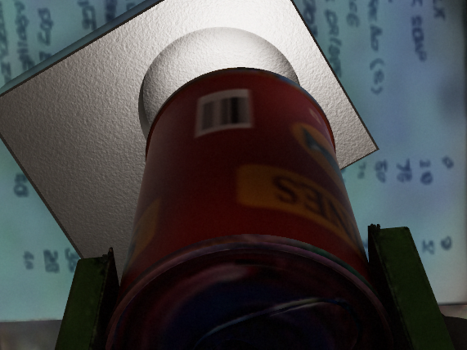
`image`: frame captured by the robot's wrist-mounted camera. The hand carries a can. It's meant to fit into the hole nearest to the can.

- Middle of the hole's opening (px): (220, 107)
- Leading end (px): (240, 154)
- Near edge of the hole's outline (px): (217, 26)
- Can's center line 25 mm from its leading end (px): (242, 199)
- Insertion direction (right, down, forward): [0.02, -0.19, 0.98]
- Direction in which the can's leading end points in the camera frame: [0.02, -0.32, 0.95]
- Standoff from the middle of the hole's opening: 37.9 mm
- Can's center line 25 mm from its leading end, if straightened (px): (242, 187)
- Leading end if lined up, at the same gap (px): (220, 144)
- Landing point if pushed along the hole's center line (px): (237, 116)

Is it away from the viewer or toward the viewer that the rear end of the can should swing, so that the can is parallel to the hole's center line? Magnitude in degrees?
8 degrees toward

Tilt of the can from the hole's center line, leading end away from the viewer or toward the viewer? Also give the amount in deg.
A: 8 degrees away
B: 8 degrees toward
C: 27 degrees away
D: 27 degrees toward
B

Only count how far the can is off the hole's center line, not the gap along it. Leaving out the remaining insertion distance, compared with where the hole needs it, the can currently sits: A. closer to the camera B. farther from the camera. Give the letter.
B

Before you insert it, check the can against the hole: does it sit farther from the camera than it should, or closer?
Farther

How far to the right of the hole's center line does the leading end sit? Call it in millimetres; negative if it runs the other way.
5.7

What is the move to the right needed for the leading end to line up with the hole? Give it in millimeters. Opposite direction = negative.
-5.7
